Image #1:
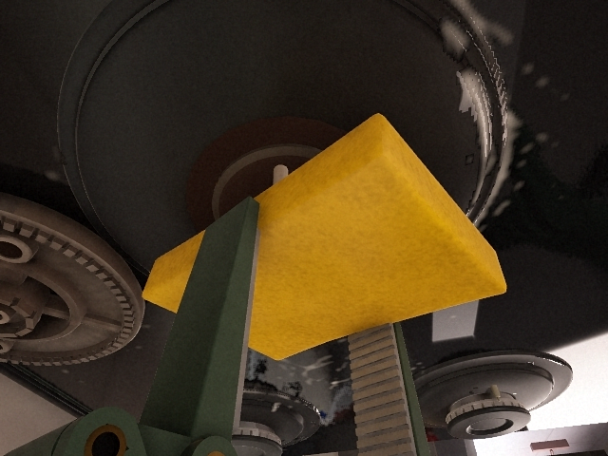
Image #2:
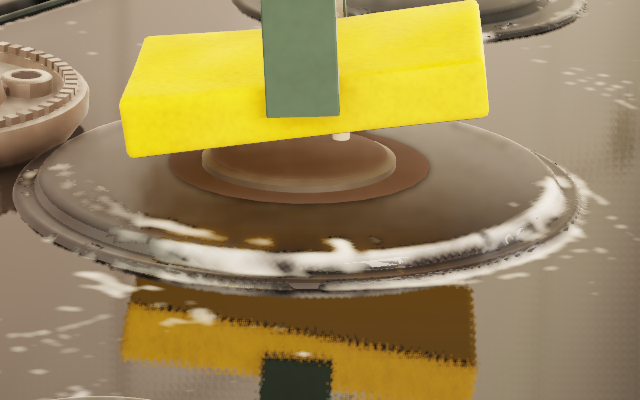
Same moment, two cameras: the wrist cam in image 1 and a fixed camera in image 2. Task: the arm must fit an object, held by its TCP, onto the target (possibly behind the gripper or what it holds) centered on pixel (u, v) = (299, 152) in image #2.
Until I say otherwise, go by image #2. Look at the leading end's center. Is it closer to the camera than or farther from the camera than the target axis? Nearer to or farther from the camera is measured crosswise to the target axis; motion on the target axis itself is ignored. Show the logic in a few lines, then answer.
Image #2: leading end at (312, 104), target at (299, 152)
Image #1: leading end at (313, 253), target at (287, 213)
Let g be the gap along the axis, d the offset away from image #2's camera, and s the offset to the right in image #2
s ≈ 4.3 mm
In image #2 it looks 16.2 mm out along the axis: 0.96 g + 0.29 d = 16.2
In image #1 it looks 16.8 mm out along the axis: 0.66 g - 0.53 d - 0.54 s = 16.8
Solving: g = 20.2 mm, d = -10.9 mm
Answer: Closer
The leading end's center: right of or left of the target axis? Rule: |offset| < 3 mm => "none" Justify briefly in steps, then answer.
Leading end at (312, 104), target at (299, 152)
Gap along the axis ≈ 20.3 mm
Pushed straight on, it lands at (311, 162)
Its miss has a component of 12.5 px right
Scale that way ≈ 2.93 px/mm
Offset = 12.5 / 2.93 = 4.3 mm
Answer: Right
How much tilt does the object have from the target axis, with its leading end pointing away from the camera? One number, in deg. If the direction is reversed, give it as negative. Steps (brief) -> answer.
Leading end at (312, 104)
10 mm back along its center line: (308, 76)
If it were straight, that would be at (313, 76)
The difference has a component of 0.0 px closer to the camera
At about 0.79 px/mm, that's 0.0 / 0.79 = 0.0 mm
Its tail end leans asin(0.0 / 10) = 0° that way
Answer: 0
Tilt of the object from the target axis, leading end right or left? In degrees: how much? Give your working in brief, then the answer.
Leading end at (312, 104)
10 mm back along its center line: (308, 76)
If it were straight, that would be at (313, 76)
The difference has a component of 4.6 px left
At about 2.98 px/mm, that's 4.6 / 2.98 = 1.5 mm
Its tail end leans asin(1.5 / 10) = 9° that way, so its leading end points right
Answer: Right, 9°
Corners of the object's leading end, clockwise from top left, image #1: (155, 257), (379, 108), (494, 249), (281, 325)
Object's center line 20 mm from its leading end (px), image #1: (311, 295)
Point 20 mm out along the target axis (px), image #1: (288, 246)
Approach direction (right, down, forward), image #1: [-0.04, -0.69, 0.73]
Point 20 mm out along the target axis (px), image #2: (300, 96)
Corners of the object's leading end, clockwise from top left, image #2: (153, 91), (483, 52), (488, 119), (128, 160)
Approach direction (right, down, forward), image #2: [-0.02, 0.95, 0.31]
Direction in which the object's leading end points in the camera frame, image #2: [0.13, 0.94, 0.31]
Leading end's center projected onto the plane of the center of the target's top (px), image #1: (311, 221)
